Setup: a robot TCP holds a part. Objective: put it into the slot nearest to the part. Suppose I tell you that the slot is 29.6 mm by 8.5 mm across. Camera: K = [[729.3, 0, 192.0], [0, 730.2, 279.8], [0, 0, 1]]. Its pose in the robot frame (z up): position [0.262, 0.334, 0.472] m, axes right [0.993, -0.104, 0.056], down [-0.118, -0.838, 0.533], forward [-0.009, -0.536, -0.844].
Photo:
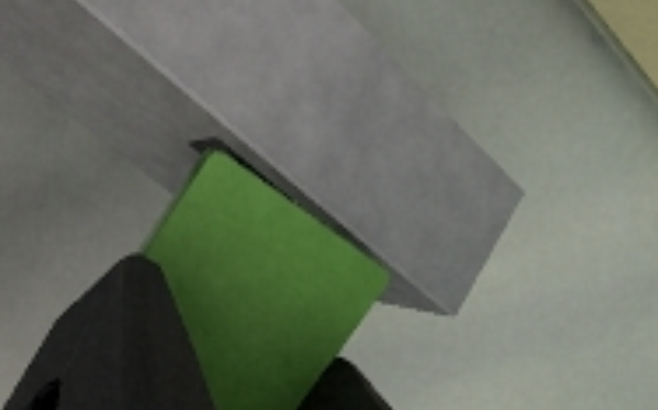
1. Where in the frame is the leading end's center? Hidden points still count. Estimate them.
(303, 210)

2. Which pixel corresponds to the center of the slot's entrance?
(291, 213)

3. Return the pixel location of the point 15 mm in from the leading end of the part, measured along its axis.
(225, 325)

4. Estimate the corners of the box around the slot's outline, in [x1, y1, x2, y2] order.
[185, 136, 392, 282]

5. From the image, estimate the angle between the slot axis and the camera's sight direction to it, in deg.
73 degrees

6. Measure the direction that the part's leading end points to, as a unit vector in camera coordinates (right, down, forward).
[0.56, -0.82, -0.08]

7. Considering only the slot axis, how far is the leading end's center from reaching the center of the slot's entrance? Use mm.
1.9 mm

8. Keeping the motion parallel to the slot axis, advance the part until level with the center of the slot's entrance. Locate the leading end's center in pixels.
(312, 196)

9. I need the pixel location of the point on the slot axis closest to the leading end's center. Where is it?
(283, 226)

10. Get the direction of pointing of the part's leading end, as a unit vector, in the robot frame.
[0.65, 0.68, -0.34]

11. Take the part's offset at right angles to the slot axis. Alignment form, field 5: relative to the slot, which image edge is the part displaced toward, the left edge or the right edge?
Right edge

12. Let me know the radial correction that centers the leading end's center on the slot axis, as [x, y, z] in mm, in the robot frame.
[-1.2, -5.8, -7.5]

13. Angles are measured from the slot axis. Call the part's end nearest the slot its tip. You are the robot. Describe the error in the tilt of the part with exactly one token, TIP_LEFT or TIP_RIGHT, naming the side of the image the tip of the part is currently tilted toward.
TIP_RIGHT

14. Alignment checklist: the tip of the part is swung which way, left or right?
right

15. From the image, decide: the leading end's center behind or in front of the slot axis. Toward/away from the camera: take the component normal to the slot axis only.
In front

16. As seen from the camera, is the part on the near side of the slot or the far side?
near

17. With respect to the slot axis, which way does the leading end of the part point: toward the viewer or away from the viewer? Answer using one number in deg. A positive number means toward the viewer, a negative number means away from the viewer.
13

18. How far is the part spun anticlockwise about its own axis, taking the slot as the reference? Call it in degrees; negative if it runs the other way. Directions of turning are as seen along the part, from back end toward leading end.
7

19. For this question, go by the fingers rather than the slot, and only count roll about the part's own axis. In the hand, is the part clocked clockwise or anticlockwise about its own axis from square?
Anticlockwise
